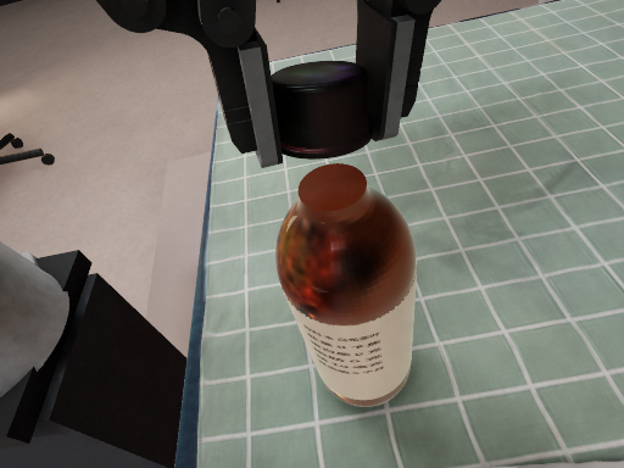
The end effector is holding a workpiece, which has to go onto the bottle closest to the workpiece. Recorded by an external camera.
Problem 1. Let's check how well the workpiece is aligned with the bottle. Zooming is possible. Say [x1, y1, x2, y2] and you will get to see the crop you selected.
[170, 50, 380, 260]
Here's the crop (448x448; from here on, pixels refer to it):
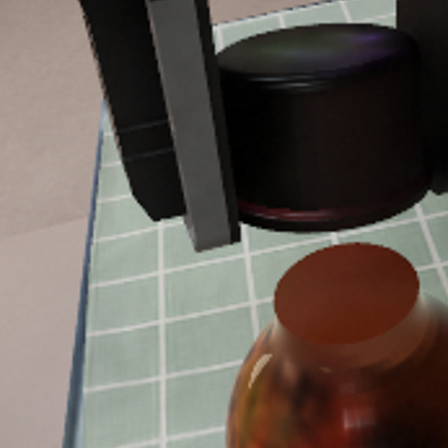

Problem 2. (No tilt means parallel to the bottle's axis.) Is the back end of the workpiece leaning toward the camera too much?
No

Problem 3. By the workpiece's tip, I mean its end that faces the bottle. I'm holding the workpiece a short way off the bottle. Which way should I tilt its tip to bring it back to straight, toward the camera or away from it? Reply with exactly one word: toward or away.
away

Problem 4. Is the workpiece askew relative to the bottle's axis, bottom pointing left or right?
left

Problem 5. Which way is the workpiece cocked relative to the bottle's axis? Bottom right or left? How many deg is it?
left, 6°

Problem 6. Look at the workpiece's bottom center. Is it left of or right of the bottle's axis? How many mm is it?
left, 0.4 mm

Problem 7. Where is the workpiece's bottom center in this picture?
[324, 187]

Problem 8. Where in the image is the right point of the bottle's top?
[419, 276]

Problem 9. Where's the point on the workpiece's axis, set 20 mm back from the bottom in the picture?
[313, 53]

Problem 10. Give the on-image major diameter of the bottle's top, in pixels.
147 px

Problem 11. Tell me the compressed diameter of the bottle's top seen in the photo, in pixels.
99 px

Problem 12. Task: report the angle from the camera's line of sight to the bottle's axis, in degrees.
48°

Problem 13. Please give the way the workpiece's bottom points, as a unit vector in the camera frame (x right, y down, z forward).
[0.09, 0.80, 0.59]

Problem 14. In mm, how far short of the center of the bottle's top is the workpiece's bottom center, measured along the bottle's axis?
22.1 mm

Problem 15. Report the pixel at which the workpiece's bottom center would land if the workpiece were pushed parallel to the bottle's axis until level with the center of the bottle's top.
[343, 290]

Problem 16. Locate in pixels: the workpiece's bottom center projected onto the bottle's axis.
[326, 186]

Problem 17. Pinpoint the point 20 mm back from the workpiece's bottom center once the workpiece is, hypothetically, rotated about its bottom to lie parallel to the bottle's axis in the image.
[302, 66]

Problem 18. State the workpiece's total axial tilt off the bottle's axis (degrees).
14°
